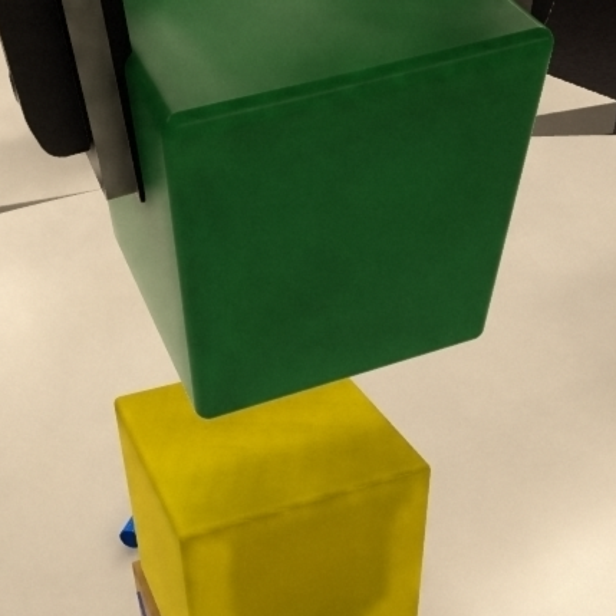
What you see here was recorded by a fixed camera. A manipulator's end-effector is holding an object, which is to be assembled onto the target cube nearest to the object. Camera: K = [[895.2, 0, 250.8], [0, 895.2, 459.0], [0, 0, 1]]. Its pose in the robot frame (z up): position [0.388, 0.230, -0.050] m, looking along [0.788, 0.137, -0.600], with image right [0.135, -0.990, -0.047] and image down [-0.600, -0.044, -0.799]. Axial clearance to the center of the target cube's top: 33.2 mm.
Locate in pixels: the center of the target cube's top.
[261, 428]
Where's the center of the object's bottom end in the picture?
[288, 286]
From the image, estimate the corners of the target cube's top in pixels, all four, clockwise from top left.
[110, 395], [323, 344], [435, 466], [179, 539]
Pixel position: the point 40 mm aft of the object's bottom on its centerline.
[290, 61]
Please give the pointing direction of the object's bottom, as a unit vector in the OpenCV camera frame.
[0.03, 0.62, 0.79]
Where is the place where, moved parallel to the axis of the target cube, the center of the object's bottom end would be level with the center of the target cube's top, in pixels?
[292, 443]
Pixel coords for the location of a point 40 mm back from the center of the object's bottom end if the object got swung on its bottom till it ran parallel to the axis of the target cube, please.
[282, 33]
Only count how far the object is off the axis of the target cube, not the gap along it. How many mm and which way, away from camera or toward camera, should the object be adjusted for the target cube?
5 mm away from the camera.
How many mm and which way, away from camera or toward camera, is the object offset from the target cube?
5 mm toward the camera.
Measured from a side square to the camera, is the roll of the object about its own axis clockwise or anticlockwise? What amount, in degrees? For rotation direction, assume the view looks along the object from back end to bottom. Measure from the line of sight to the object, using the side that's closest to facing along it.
Anticlockwise, 23 deg
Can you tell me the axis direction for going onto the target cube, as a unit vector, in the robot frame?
[0.00, 0.00, -1.00]
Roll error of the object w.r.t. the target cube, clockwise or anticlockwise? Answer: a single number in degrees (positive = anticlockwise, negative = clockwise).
-1
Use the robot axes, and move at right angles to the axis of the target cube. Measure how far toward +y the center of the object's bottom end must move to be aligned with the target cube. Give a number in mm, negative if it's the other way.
+7
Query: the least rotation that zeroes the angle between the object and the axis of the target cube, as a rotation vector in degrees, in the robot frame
[-3, 15, 0]
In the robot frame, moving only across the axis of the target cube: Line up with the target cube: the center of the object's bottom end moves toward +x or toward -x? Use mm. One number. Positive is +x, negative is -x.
+5
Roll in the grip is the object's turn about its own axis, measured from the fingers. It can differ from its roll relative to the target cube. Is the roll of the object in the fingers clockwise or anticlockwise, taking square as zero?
Anticlockwise
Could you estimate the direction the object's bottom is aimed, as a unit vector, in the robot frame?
[0.25, 0.05, -0.97]
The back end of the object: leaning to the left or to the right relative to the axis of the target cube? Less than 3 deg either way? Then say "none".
none
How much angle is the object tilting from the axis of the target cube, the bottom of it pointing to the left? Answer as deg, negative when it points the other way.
+1
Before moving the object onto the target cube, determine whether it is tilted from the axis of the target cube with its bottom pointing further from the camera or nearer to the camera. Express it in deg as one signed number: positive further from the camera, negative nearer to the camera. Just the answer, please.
+15
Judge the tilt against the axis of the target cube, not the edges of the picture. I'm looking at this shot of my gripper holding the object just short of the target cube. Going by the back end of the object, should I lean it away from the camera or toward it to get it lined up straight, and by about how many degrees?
Away from the camera, 15°
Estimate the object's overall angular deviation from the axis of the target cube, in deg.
15 deg
